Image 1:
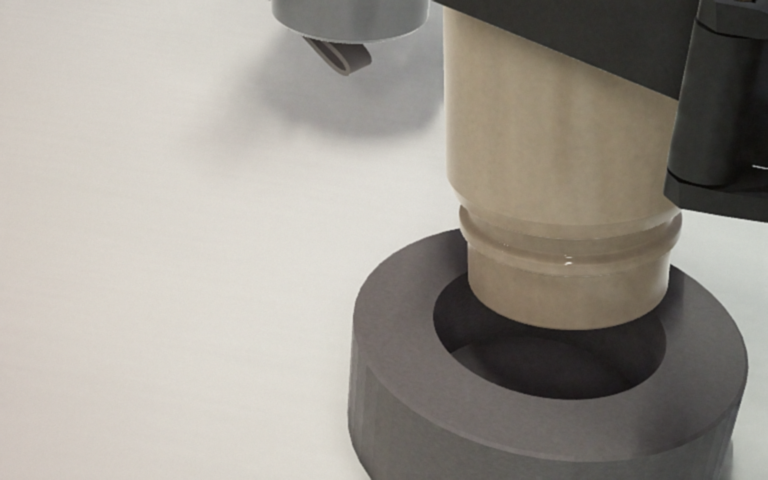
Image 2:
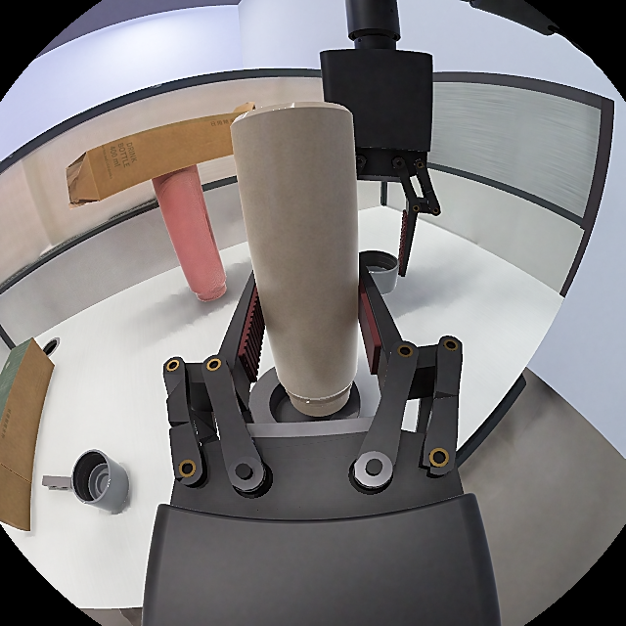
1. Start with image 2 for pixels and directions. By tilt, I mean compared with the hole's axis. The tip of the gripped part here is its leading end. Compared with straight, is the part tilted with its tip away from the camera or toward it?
It's tilted with its tip toward the camera.
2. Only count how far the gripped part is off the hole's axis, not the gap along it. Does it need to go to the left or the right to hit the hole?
left
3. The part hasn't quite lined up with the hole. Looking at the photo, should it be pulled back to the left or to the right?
It should be pulled back to the left.
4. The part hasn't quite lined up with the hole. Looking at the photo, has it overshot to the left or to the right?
It has overshot to the right.
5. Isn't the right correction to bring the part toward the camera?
Yes
